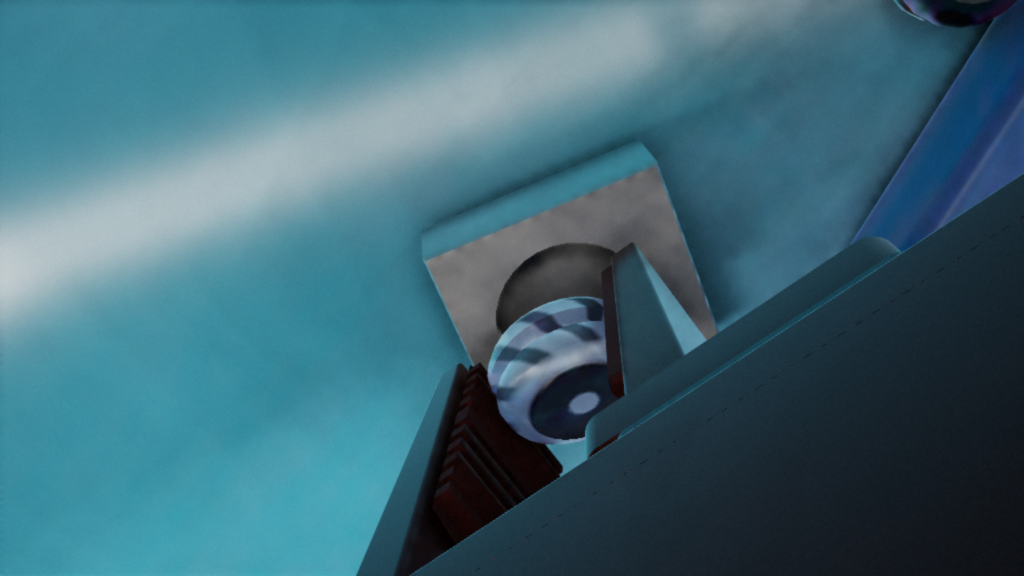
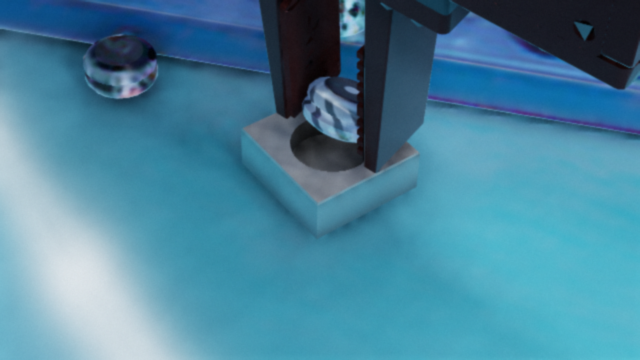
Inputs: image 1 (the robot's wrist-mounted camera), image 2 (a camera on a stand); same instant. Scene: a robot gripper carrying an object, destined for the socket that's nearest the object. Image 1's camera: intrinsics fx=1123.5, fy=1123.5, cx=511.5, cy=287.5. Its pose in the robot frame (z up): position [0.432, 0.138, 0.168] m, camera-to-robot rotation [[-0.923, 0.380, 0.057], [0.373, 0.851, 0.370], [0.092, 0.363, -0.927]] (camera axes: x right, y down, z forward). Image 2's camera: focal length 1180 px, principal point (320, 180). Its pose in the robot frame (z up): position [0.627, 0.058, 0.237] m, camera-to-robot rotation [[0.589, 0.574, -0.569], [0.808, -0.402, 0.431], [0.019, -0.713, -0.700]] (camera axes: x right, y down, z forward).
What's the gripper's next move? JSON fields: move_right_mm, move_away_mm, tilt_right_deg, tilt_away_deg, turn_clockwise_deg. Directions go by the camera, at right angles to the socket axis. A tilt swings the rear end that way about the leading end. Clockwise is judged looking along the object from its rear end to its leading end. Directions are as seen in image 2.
{"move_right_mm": -1.4, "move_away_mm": 3.2, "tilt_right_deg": -18, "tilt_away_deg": -18, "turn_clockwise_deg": 0}
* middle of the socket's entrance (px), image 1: (573, 315)
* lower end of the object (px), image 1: (557, 341)
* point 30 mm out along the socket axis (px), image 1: (607, 407)
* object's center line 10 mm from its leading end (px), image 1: (579, 392)
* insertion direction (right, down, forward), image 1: [-0.09, -0.36, 0.93]
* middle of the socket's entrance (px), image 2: (331, 142)
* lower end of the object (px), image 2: (337, 128)
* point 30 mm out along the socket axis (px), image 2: (334, 58)
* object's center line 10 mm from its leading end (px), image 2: (349, 96)
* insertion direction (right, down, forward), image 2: [-0.02, 0.71, 0.70]
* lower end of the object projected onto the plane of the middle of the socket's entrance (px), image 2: (336, 150)
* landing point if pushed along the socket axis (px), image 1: (550, 319)
